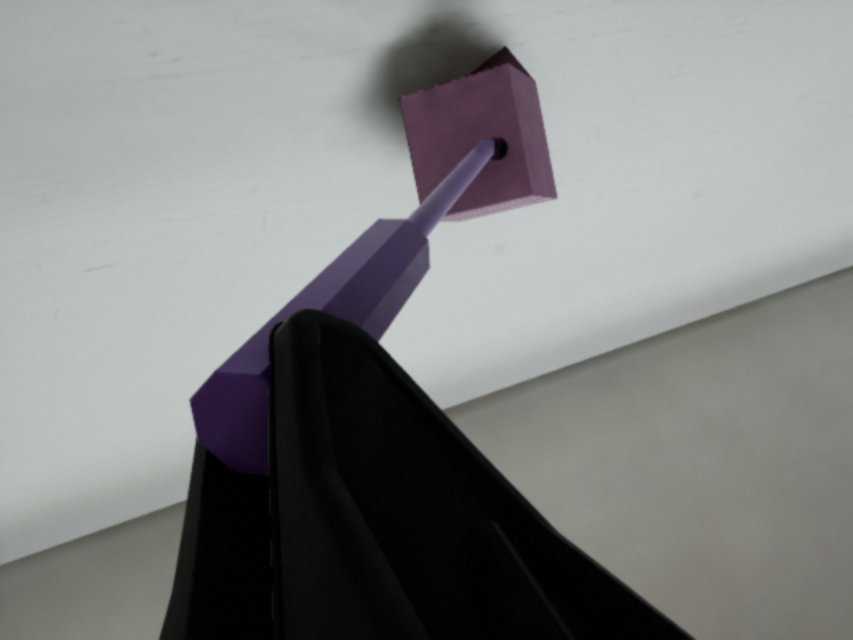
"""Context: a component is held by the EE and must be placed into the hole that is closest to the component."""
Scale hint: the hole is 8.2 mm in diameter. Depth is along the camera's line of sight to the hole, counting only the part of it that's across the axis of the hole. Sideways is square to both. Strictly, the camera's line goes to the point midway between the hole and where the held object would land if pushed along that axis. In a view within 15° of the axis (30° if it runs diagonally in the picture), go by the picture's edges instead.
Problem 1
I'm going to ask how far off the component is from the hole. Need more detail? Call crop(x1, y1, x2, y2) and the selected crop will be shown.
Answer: crop(390, 60, 530, 200)
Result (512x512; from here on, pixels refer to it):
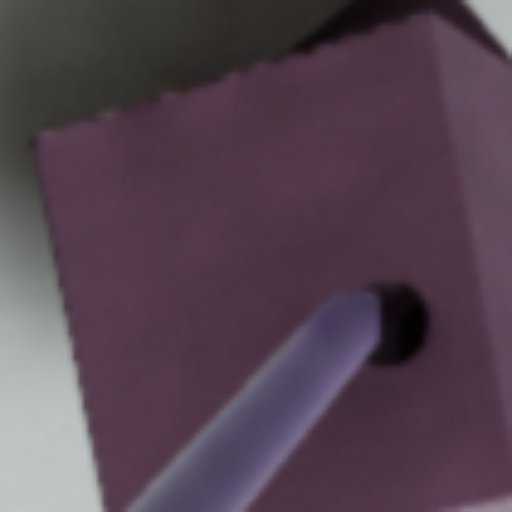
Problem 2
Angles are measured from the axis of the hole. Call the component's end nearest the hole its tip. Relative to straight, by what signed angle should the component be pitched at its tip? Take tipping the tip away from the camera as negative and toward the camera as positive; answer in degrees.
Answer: +14°
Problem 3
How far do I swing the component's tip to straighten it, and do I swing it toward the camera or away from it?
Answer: 14°, toward the camera
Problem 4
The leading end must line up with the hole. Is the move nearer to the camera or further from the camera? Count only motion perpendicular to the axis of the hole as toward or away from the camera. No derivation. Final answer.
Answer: Nearer
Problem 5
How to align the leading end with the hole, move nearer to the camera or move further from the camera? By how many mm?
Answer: Nearer, 1.2 mm
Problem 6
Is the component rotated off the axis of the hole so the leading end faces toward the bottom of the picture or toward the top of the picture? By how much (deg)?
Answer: Up, 12 degrees
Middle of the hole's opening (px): [387, 323]
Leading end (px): [369, 301]
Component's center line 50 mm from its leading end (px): [269, 416]
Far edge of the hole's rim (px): [348, 311]
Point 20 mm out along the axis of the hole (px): [318, 302]
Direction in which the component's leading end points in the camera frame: [0.24, -0.40, 0.89]
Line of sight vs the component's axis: 13 degrees
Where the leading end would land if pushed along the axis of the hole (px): [380, 304]
